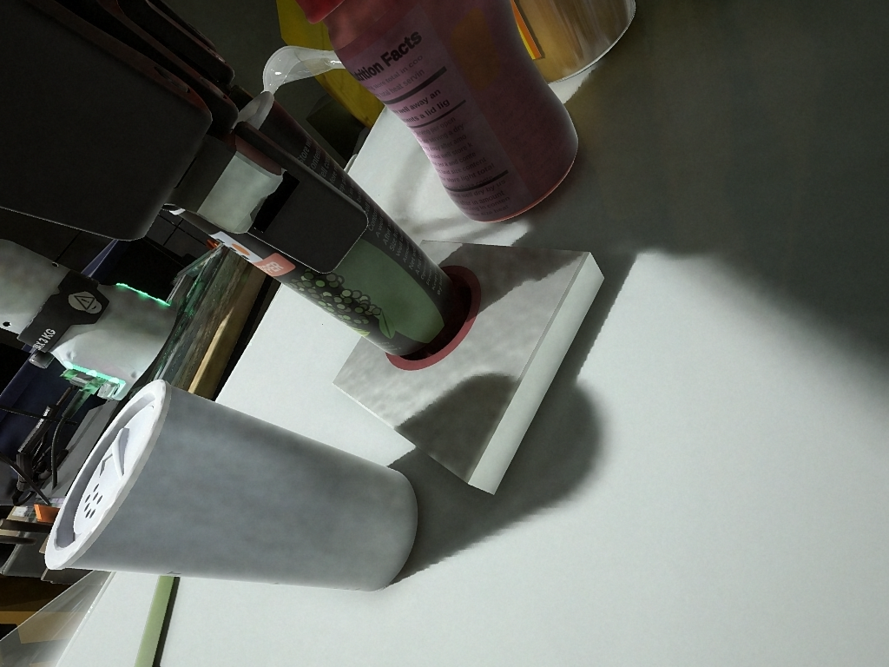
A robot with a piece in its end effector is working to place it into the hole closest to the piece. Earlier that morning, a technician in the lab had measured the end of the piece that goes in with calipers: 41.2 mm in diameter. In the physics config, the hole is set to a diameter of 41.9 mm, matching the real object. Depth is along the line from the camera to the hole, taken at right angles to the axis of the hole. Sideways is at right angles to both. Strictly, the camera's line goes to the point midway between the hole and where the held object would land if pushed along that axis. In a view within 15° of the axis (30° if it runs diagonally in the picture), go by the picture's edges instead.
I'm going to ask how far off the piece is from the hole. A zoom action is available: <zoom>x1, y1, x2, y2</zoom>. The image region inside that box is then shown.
<zoom>330, 200, 520, 390</zoom>
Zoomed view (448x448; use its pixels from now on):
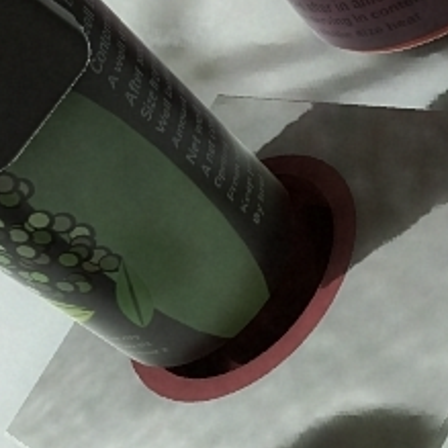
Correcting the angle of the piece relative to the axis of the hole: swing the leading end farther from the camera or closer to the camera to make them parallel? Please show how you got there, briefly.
Leading end at (199, 264)
30 mm back along its center line: (82, 167)
If it were straight, that would be at (79, 166)
The difference has a component of 2.7 px closer to the camera
At about 2.9 px/mm, that's 2.7 / 2.9 = 0.9 mm
Its tail end leans asin(0.9 / 30) = 2° that way, so its leading end points farther from the camera
Answer: closer
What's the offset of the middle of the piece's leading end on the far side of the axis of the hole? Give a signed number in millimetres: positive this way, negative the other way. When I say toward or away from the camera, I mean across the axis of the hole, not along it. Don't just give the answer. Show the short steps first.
Leading end at (199, 264), hole at (233, 271)
Gap along the axis ≈ 2.6 mm
Pushed straight in, it lands at (208, 271)
Its miss has a component of 19.1 px farther from the camera
Scale that way ≈ 3.35 px/mm
Offset = 19.1 / 3.35 = 5.7 mm
Answer: 5.7
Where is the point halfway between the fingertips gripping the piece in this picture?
(14, 38)
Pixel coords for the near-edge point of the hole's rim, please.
(295, 322)
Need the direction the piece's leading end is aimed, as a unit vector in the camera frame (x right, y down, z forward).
[0.56, 0.47, 0.68]
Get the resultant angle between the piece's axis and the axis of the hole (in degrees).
2
